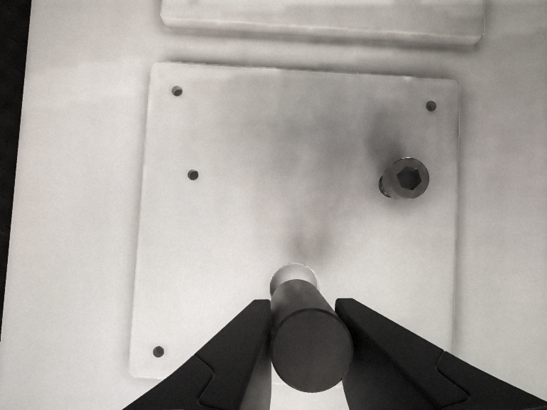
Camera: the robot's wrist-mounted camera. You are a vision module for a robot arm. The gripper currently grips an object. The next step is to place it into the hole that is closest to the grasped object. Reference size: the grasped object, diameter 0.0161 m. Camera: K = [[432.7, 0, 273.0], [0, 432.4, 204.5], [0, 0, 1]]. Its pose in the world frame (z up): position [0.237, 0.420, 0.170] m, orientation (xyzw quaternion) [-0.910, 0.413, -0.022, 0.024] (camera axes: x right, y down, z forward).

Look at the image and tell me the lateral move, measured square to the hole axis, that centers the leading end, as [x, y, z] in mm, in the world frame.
[2.7, 1.5, 0.0]
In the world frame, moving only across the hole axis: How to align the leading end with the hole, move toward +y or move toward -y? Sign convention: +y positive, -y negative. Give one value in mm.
1.5
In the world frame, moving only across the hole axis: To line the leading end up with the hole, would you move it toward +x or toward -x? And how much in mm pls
2.7 mm +x
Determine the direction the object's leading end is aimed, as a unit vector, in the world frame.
[0.01, -0.01, -1.00]
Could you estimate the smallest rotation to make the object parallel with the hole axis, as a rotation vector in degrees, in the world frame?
[0, 1, 0]
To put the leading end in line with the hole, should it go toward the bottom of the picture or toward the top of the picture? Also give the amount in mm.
3.0 mm up
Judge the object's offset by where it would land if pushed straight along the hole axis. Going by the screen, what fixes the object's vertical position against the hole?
Bring it higher
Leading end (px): (296, 305)
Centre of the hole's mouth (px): (294, 288)
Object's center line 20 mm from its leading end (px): (301, 319)
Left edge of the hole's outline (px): (269, 288)
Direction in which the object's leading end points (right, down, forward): [-0.01, 0.06, 1.00]
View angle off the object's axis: 10°
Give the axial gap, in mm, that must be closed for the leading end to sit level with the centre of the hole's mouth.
Hard to tell from nearly end-on: about 10 to 26 mm. A side view would settle it.
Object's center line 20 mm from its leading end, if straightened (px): (302, 318)
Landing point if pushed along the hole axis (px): (292, 297)
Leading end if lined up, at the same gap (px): (298, 295)
